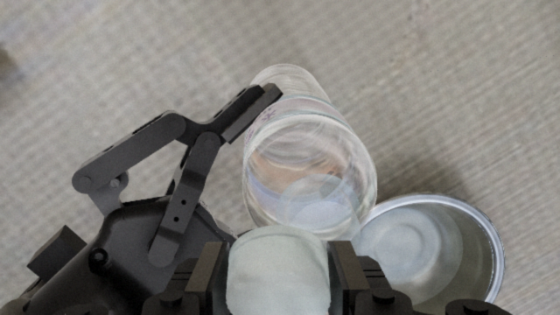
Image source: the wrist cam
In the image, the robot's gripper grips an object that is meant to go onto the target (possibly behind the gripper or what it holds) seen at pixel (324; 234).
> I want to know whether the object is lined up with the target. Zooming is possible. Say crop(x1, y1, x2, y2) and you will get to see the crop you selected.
crop(180, 65, 430, 315)
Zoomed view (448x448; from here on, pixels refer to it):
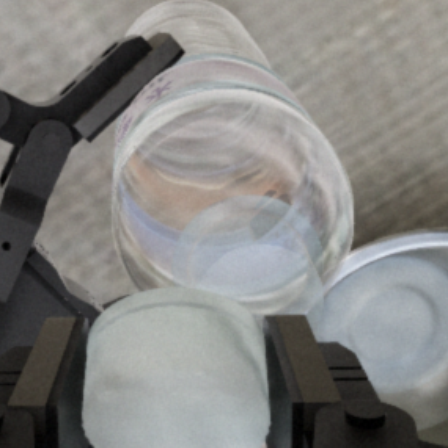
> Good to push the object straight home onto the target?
No. Swing the object's rear end 8° to the right and 19° toward the viewer, pivoting on its leading end. Move the object 16 mm to the right and 4 mm away from the viewer. Then slide it straight on.
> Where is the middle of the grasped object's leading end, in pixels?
(176, 349)
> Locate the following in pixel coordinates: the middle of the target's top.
(259, 303)
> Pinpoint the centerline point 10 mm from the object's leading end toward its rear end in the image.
(175, 397)
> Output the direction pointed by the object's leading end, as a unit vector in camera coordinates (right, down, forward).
[0.01, -0.63, 0.78]
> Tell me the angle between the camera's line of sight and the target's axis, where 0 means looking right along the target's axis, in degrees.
29°
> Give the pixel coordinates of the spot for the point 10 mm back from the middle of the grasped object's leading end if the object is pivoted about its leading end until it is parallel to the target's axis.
(179, 380)
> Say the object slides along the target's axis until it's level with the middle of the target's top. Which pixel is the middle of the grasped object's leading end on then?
(170, 302)
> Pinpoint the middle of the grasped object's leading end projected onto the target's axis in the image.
(273, 349)
